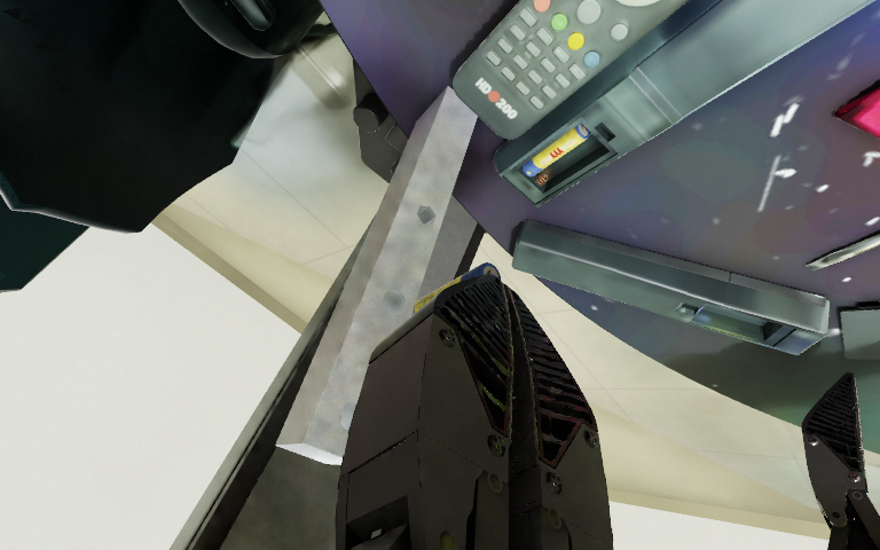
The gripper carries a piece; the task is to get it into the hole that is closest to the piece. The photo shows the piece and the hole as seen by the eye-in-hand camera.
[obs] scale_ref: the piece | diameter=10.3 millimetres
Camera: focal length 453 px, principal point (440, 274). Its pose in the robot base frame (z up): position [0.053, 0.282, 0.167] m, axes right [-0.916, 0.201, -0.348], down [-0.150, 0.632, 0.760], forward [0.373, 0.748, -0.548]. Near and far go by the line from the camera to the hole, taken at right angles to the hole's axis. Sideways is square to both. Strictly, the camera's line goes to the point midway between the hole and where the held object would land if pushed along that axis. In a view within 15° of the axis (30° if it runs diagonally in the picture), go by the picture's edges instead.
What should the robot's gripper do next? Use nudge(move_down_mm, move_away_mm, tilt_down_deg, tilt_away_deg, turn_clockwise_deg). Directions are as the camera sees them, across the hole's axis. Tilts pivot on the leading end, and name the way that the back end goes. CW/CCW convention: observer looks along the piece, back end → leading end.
nudge(-9.0, -2.5, 1, -5, 0)
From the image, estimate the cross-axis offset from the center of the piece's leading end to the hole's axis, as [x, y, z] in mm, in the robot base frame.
[6.0, -6.7, -2.7]
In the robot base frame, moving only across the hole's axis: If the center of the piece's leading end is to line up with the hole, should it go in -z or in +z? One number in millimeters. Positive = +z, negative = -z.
-2.7
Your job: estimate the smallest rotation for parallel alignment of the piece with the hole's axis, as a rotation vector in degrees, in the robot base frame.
[-3, 3, 1]
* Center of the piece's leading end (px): (422, 311)
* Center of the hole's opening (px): (394, 302)
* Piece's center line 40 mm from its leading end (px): (485, 278)
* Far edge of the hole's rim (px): (404, 297)
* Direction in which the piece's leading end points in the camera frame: [-0.59, 0.36, 0.72]
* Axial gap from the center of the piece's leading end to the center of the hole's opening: 12.3 mm
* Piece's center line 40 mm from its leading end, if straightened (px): (480, 283)
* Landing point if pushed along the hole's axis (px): (408, 318)
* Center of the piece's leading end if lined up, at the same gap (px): (408, 294)
